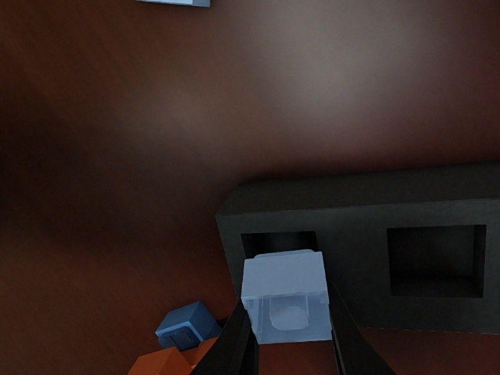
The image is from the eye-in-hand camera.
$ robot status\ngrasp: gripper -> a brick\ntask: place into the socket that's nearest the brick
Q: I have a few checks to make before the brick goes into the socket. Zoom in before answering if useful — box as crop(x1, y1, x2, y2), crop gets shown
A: crop(190, 190, 370, 370)
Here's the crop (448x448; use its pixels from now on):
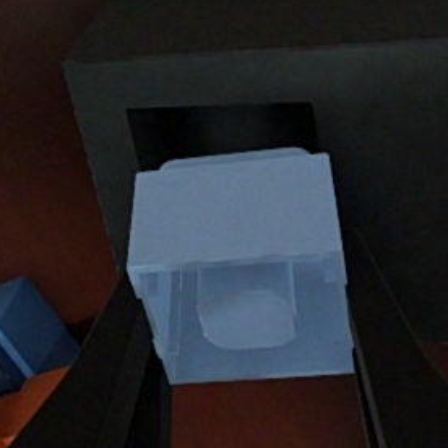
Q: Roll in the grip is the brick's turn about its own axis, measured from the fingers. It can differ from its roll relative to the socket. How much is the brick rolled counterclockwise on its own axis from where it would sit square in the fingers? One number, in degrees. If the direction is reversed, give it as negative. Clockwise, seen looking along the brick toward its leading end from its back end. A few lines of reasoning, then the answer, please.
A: Across its leading end, its midline runs from (170, 210) to (318, 196)
Square in the fingers, that would run from (170, 209) to (318, 197)
So it's rolled about 1° counterclockwise
Final answer: 1
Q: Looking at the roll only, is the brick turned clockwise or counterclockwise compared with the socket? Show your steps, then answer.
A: Across its leading end, its midline runs from (170, 210) to (318, 196)
Matched to the socket, that would run from (171, 211) to (318, 194)
So it's rolled about 2° clockwise
Final answer: clockwise
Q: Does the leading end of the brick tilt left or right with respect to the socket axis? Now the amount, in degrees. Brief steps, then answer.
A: Leading end at (243, 203)
20 mm back along its center line: (246, 300)
If it were straight, that would be at (221, 281)
The difference has a component of 30.5 px right
At about 6.42 px/mm, that's 30.5 / 6.42 = 4.8 mm
Its back end leans asin(4.8 / 20) = 14° that way, so its leading end points left
Final answer: 14° left
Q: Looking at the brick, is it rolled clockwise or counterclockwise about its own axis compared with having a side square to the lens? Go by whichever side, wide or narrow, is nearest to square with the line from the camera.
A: counterclockwise
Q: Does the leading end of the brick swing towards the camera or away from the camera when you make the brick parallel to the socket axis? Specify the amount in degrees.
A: 8° away
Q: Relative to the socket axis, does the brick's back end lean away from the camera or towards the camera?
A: away
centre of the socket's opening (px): (230, 184)
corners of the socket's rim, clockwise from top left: (125, 108), (311, 101), (336, 260), (161, 256)
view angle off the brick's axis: 49°
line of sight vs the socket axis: 38°
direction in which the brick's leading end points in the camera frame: [0.06, -0.58, 0.81]
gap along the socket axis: 4.6 mm
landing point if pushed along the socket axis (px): (247, 188)
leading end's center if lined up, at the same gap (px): (226, 200)
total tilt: 16°
